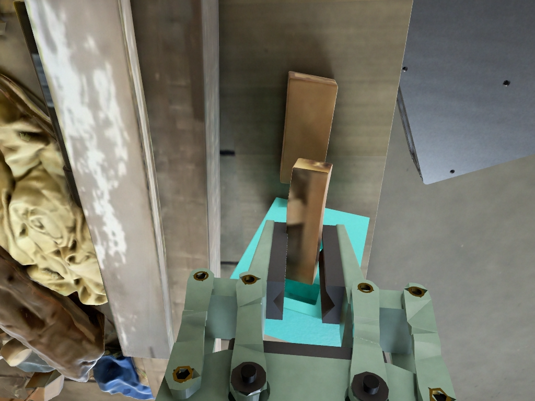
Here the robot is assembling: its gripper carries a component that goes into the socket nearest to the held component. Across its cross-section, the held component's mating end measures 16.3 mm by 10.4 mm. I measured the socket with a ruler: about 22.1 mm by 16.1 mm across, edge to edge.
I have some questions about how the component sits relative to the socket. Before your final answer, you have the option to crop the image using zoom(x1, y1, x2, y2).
zoom(220, 170, 370, 320)
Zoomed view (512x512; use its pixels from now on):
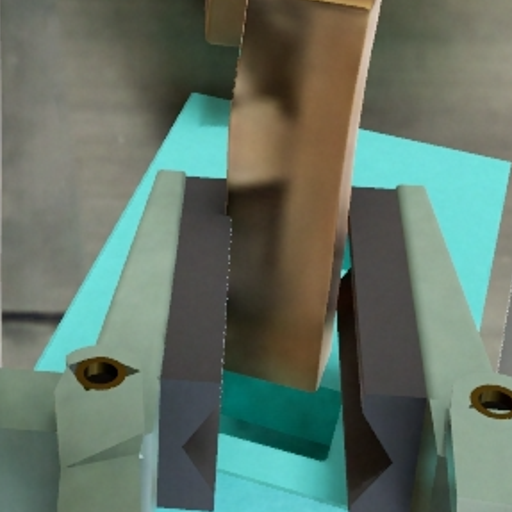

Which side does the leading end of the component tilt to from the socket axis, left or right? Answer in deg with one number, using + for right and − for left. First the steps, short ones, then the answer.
Leading end at (276, 363)
50 mm back along its center line: (299, 113)
If it were straight, that would be at (307, 115)
The difference has a component of 8.1 px left
At about 7.06 px/mm, that's 8.1 / 7.06 = 1.1 mm
Its rear end leans asin(1.1 / 50) = 1° that way, so its leading end points right
So: 1

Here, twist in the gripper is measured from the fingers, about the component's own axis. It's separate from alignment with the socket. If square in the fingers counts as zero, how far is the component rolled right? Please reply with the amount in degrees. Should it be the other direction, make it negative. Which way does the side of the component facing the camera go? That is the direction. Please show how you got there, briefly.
Across its leading end, its midline runs from (230, 349) to (324, 376)
Square in the fingers, that would run from (227, 359) to (325, 366)
So it's rolled about 16° left
So: -16

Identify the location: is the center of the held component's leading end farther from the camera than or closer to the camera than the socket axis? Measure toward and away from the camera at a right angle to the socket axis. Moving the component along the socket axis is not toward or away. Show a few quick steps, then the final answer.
Leading end at (276, 363), socket at (271, 408)
Gap along the axis ≈ 7.9 mm
Pushed straight in, it lands at (272, 396)
Its miss has a component of 12.3 px farther from the camera
Scale that way ≈ 4.51 px/mm
Offset = 12.3 / 4.51 = 2.7 mm
So: Farther

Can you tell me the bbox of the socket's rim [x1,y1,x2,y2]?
[193, 358, 346, 463]

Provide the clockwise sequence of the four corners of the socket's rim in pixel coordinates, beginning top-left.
(221, 358), (346, 391), (325, 463), (193, 425)

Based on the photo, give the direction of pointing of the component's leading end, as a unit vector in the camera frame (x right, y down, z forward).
[-0.01, 0.82, 0.57]

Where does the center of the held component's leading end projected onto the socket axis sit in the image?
(275, 375)

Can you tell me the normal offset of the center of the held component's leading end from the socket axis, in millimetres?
2.7 mm
